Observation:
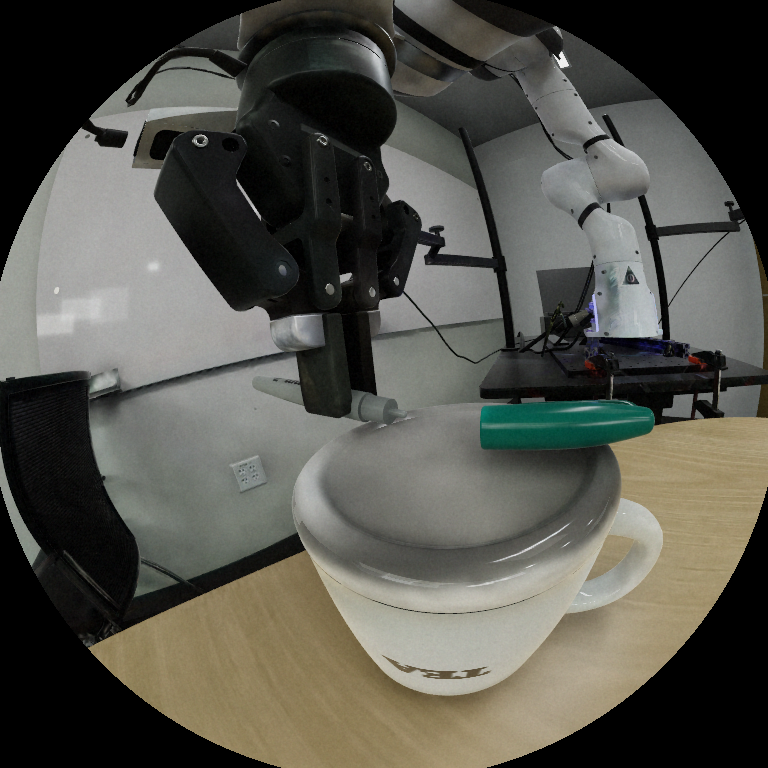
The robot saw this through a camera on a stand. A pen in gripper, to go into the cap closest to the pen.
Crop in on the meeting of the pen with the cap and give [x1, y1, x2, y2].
[290, 320, 500, 530]
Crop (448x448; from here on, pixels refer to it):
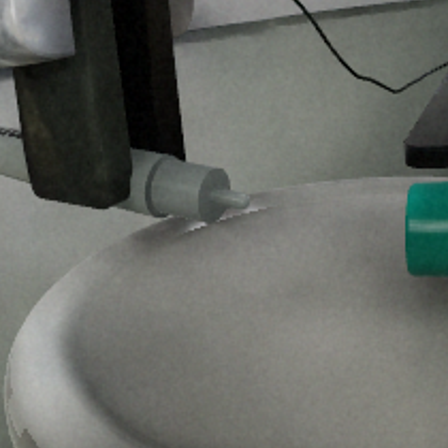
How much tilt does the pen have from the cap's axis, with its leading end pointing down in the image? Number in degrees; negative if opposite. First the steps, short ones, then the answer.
Leading end at (249,202)
50 mm back along its center line: (44,159)
If it were straight, that would be at (23,199)
The difference has a component of 42.0 px up in the image
At about 4.8 px/mm, that's 42.0 / 4.8 = 8.8 mm
Its tail end leans asin(8.8 / 50) = 10° that way, so its leading end points down in the image
Answer: 10
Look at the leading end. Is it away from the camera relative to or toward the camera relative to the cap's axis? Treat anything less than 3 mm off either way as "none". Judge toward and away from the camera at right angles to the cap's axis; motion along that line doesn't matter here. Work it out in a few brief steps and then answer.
Leading end at (249,202), cap at (411,229)
Gap along the axis ≈ 26.6 mm
Pushed straight in, it lands at (417,200)
Its miss has a component of 6.0 px away from the camera
Scale that way ≈ 0.93 px/mm
Offset = 6.0 / 0.93 = 6.5 mm
Answer: away
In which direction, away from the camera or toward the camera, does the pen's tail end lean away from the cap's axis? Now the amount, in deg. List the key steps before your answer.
Leading end at (249,202)
50 mm back along its center line: (44,159)
If it were straight, that would be at (23,199)
The difference has a component of 15.6 px away from the camera
At about 3.35 px/mm, that's 15.6 / 3.35 = 4.7 mm
Its tail end leans asin(4.7 / 50) = 5° that way, so its leading end points toward the camera
Answer: away, 5°
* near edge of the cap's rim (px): (406,230)
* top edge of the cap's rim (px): (411,188)
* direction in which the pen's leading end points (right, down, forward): [0.81, 0.11, -0.57]
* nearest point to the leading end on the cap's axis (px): (231,228)
